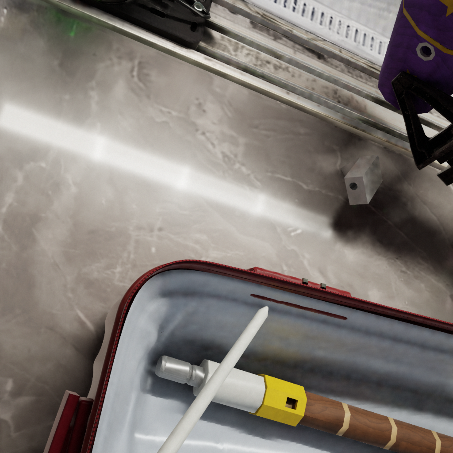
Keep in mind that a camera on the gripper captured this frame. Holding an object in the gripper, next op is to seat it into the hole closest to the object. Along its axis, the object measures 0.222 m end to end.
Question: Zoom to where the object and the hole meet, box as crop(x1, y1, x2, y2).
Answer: crop(170, 120, 440, 390)
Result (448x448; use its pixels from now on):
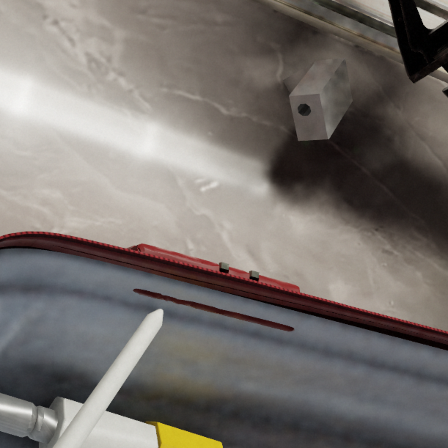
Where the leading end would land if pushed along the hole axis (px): [311, 101]
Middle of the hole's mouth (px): [304, 109]
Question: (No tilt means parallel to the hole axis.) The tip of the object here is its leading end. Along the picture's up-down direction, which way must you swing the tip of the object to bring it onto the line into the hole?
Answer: Upward
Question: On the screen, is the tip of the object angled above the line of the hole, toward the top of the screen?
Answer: No
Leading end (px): [160, 310]
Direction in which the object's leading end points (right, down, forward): [0.40, -0.34, 0.85]
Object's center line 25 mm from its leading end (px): [134, 348]
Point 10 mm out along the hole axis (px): [298, 117]
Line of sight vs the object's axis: 35°
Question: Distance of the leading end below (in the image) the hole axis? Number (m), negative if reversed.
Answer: -0.0057
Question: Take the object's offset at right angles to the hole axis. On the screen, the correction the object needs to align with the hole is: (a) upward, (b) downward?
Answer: (b) downward
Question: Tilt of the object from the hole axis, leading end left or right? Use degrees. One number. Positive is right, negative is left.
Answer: -5
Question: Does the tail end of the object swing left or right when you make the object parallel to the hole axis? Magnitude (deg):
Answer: 5° left
